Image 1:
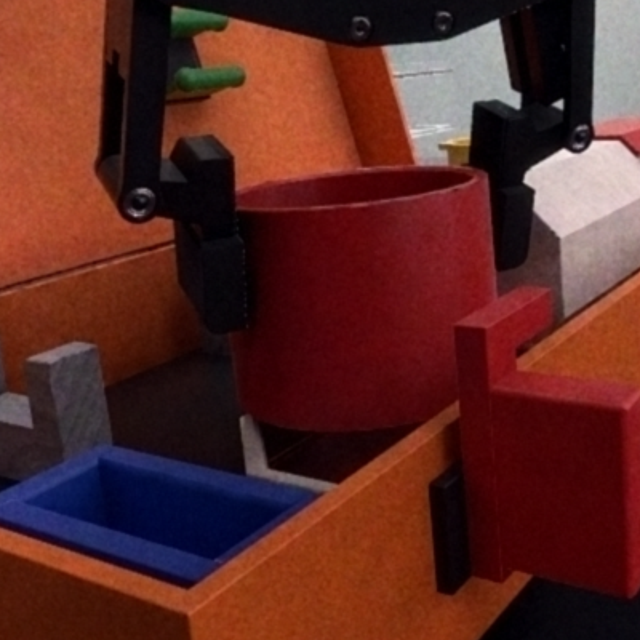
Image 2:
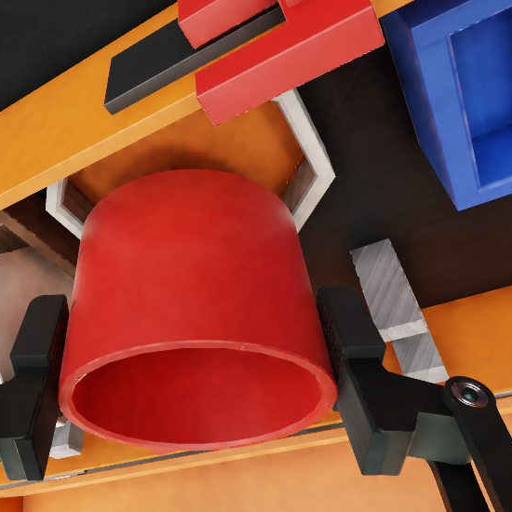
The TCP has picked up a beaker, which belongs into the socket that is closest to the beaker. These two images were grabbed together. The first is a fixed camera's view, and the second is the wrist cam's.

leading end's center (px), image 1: (370, 380)
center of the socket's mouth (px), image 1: (410, 415)
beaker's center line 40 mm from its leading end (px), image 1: (351, 194)
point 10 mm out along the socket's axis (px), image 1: (406, 368)
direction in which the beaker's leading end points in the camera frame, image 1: [0.09, 0.97, 0.21]
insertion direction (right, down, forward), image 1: [0.08, 0.97, 0.21]
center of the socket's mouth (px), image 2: (184, 194)
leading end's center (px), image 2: (187, 246)
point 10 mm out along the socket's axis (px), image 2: (185, 224)
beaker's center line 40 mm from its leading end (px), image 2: (195, 398)
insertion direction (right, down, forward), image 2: [0.01, -0.72, 0.69]
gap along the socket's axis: 3.0 mm
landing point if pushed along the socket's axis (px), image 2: (187, 237)
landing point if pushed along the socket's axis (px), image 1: (372, 393)
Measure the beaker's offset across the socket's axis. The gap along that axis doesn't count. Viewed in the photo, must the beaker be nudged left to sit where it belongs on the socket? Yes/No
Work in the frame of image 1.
No
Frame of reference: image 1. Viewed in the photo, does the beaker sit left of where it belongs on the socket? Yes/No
Yes
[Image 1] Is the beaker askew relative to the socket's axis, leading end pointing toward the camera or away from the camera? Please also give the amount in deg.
0°
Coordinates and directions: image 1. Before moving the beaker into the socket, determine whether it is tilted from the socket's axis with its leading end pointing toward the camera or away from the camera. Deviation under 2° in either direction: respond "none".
none
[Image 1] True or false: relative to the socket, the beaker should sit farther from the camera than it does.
False
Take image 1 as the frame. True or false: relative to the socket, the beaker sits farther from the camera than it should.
True
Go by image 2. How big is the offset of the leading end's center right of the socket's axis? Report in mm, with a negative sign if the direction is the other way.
+0.4
